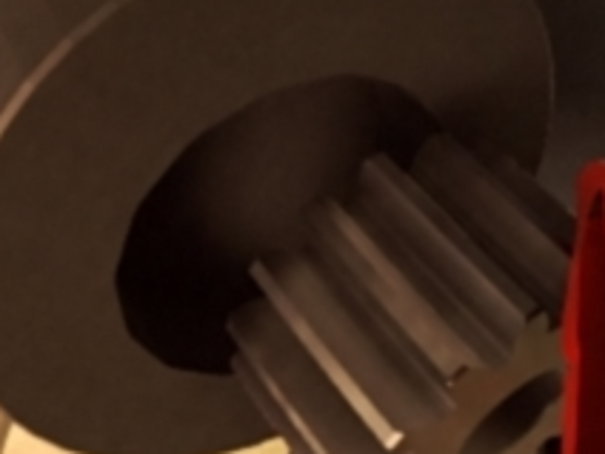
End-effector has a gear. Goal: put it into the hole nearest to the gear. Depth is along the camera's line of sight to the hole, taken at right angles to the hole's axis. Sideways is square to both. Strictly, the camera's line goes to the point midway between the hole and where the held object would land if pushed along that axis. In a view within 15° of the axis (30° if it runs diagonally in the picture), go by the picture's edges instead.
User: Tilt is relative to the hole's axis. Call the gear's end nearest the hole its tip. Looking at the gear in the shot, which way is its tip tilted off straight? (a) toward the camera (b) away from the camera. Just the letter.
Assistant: a
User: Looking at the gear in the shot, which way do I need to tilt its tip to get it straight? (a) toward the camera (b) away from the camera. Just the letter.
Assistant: b
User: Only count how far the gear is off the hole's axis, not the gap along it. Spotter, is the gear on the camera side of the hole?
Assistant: No
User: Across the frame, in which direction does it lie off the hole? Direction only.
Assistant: right
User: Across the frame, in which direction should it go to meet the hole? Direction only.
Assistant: left
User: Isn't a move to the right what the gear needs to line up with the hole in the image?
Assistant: No
